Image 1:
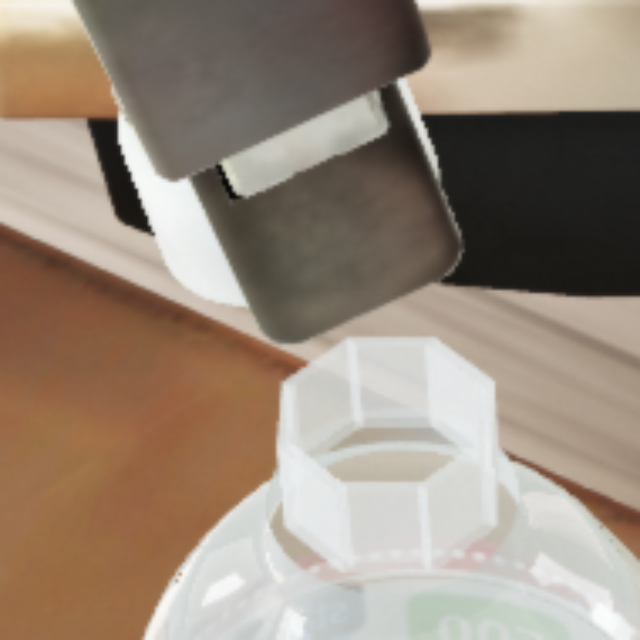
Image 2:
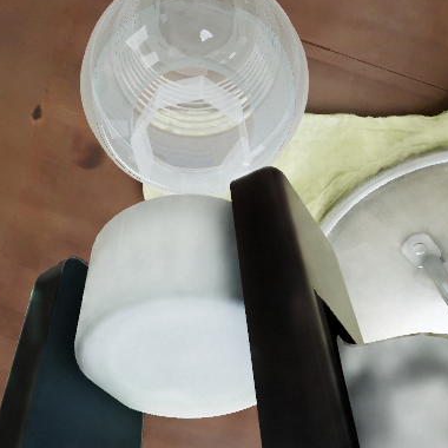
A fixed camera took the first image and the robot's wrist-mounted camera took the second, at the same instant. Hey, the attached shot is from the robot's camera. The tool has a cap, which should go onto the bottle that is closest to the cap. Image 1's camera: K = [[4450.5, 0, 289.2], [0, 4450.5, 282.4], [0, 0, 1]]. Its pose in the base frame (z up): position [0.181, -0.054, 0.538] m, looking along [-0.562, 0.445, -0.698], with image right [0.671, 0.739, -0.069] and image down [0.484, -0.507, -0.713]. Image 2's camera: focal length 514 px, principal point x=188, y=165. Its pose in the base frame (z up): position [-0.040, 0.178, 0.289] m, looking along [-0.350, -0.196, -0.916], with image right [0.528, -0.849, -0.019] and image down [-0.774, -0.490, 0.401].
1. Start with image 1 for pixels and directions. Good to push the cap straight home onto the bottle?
Not yet. Tilt the cap's rear end 13° right and 4° to the near side, pivoting on its leading end. Move the cap 7 mm right and 3 mm to the near side. Then push it straight on.
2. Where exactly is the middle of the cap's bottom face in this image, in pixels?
x=300, y=207
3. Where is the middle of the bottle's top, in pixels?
x=387, y=414
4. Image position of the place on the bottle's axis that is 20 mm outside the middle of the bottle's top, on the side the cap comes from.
x=376, y=281
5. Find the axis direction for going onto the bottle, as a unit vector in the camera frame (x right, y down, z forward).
[0.07, 0.71, 0.70]
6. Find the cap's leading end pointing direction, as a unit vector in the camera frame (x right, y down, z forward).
[0.29, 0.72, 0.63]
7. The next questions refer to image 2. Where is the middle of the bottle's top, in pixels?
x=191, y=150
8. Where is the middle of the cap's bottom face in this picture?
x=188, y=266
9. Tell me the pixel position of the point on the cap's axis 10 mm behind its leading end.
x=187, y=321
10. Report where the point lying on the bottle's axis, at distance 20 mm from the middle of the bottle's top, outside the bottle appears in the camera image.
x=190, y=195
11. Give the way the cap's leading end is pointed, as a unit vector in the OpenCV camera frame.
[0.01, -0.60, 0.80]
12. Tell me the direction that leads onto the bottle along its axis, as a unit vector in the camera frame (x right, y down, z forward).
[0.02, -0.40, 0.92]
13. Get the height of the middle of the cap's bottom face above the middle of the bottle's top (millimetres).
29
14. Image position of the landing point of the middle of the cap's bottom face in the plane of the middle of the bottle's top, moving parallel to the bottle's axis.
x=191, y=185
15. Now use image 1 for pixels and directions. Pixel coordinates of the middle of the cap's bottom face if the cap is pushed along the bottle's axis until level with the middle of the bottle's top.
x=318, y=402
